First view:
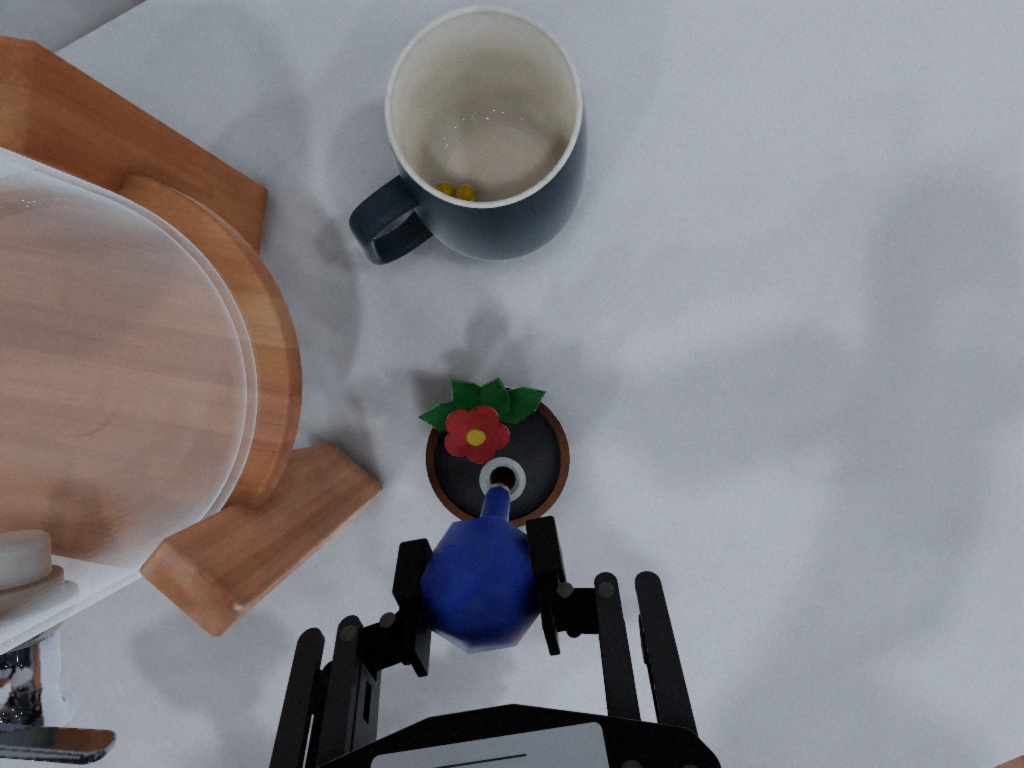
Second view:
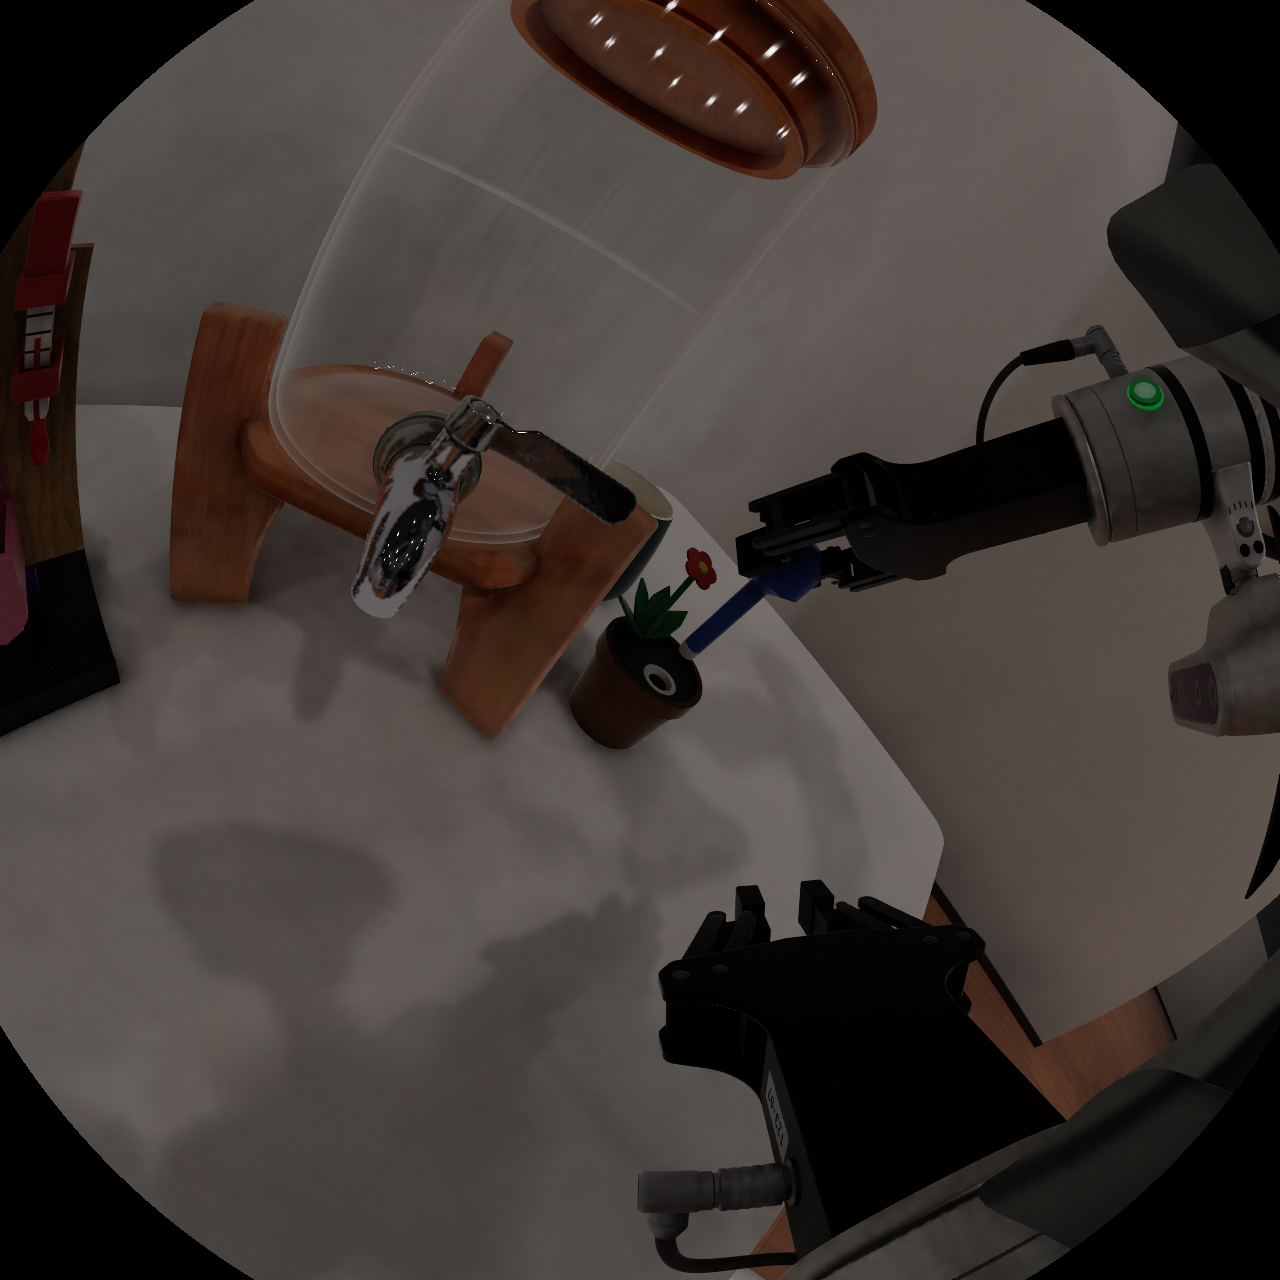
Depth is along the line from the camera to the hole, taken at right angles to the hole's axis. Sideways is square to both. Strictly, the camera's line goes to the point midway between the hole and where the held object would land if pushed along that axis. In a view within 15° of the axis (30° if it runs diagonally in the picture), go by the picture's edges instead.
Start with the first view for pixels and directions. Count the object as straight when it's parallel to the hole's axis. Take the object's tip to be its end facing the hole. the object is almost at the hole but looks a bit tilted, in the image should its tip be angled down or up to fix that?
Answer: its tip should be angled down.
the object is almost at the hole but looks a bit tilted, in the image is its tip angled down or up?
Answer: its tip is angled up.
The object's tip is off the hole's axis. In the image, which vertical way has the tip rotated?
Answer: Up
